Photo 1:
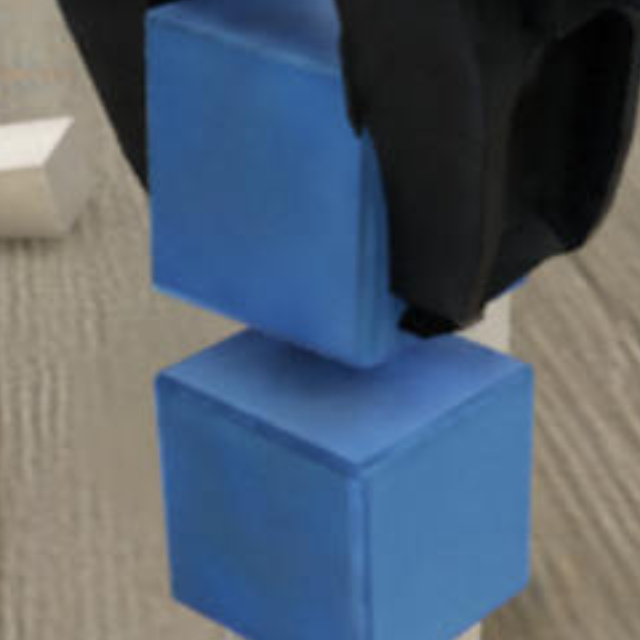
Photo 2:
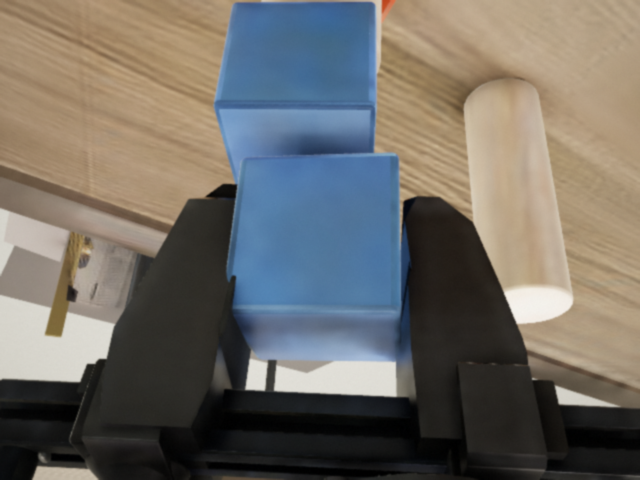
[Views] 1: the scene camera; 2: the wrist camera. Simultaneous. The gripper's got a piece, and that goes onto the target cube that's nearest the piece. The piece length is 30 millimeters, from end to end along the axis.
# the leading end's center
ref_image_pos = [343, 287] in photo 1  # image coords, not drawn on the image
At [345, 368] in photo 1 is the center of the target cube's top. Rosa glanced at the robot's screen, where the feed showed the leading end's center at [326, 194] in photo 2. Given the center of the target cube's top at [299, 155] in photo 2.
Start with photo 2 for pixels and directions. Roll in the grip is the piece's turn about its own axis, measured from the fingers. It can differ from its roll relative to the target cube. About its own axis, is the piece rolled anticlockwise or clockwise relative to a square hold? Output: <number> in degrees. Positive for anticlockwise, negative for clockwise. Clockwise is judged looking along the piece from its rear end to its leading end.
6

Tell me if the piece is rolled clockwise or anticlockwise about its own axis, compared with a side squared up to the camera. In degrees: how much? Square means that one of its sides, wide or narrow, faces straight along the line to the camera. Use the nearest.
anticlockwise, 8 deg

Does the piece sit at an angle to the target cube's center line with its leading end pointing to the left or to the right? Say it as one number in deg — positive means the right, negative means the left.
0

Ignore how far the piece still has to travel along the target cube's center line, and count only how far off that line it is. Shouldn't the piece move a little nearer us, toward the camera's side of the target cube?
Yes

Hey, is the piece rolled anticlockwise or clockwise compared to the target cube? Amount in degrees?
anticlockwise, 5 deg

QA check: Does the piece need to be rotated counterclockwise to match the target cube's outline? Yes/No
No

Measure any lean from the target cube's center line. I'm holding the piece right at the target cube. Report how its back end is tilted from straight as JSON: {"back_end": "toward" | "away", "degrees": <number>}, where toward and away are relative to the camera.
{"back_end": "away", "degrees": 4}

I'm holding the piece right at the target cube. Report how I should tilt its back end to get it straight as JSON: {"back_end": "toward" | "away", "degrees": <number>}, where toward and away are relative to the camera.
{"back_end": "toward", "degrees": 4}

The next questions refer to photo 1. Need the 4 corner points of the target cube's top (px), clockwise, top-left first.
[145, 373], [334, 280], [541, 363], [358, 473]

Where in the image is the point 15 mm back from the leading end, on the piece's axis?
[346, 155]

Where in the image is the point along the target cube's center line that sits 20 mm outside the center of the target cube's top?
[340, 192]

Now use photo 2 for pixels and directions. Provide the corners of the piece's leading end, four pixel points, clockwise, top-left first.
[238, 154], [399, 149], [399, 227], [270, 229]

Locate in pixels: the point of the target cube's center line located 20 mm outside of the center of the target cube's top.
[292, 242]

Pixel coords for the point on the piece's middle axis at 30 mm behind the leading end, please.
[319, 338]

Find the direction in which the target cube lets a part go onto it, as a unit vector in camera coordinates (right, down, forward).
[0.05, -0.86, 0.51]

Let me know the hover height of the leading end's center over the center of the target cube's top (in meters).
0.0054 m

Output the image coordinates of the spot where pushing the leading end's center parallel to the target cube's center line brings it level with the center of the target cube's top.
[327, 172]

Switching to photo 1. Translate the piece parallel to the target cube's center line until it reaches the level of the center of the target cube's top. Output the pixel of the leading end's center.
[344, 332]

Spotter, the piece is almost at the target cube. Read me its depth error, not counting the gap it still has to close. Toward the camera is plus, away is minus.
-7.9 mm

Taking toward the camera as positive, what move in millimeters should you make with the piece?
7.9 mm

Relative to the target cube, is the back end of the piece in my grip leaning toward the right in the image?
Yes

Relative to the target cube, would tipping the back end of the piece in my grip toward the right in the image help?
No
